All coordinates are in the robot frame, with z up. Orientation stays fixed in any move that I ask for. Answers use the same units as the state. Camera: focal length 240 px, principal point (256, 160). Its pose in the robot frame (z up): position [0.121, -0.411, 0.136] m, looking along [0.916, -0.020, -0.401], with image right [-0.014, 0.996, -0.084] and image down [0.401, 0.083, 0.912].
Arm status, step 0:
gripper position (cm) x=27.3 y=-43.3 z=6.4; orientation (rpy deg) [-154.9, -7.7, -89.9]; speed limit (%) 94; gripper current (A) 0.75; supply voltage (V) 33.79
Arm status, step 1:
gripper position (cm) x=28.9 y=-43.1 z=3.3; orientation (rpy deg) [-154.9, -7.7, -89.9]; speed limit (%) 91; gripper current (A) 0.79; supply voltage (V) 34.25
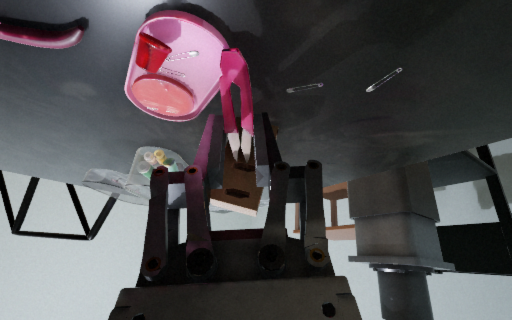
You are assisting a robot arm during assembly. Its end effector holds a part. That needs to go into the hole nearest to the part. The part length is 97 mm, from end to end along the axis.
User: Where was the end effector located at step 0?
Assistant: x=27.3 y=-43.3 z=6.4
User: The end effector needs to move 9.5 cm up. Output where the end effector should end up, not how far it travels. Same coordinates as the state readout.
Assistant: x=28.9 y=-43.1 z=12.8
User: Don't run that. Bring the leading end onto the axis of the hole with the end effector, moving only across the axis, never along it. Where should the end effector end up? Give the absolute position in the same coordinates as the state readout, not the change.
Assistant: x=28.9 y=-42.9 z=3.4
